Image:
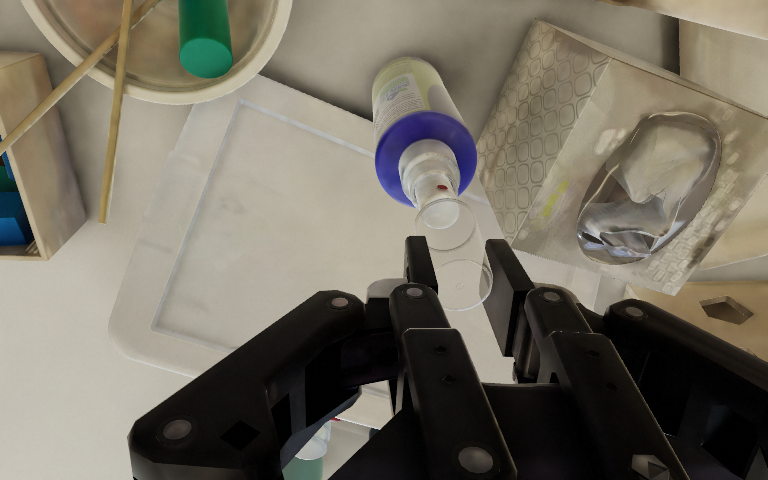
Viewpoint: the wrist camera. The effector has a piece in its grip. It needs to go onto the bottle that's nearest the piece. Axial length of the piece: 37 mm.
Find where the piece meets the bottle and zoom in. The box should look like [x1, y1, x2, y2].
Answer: [360, 150, 560, 350]
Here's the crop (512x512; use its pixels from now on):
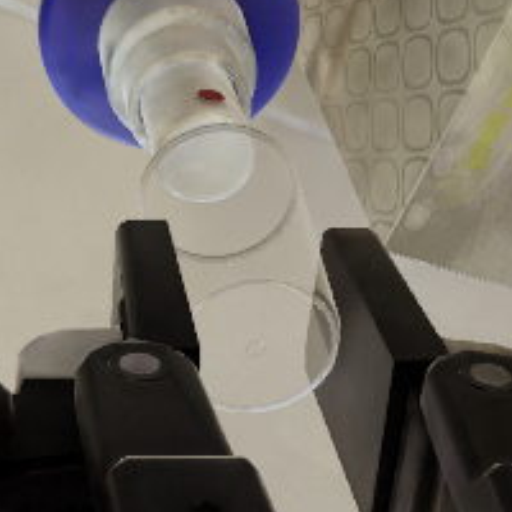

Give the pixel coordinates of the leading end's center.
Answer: (218, 194)

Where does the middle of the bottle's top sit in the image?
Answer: (206, 160)

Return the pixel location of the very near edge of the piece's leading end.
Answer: (199, 126)

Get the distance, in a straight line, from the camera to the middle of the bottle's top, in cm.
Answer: 20.8 cm

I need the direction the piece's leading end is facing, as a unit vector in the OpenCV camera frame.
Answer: [-0.02, -0.53, 0.85]

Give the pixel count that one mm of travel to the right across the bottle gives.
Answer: 6.4

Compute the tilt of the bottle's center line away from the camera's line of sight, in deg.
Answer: 28 degrees

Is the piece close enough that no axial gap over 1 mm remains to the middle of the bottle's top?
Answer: no

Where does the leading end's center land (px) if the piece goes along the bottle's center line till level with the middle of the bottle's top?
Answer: (202, 139)

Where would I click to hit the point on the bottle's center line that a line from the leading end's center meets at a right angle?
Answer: (221, 216)

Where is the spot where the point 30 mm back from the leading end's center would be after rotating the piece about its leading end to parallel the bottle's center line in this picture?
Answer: (250, 309)

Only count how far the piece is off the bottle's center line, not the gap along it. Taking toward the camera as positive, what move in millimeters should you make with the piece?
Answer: -3.8 mm

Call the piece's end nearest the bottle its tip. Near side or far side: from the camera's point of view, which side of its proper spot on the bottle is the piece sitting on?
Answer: Near side

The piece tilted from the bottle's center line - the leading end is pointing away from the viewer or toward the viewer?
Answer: toward

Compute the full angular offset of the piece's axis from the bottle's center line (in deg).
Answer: 2 degrees
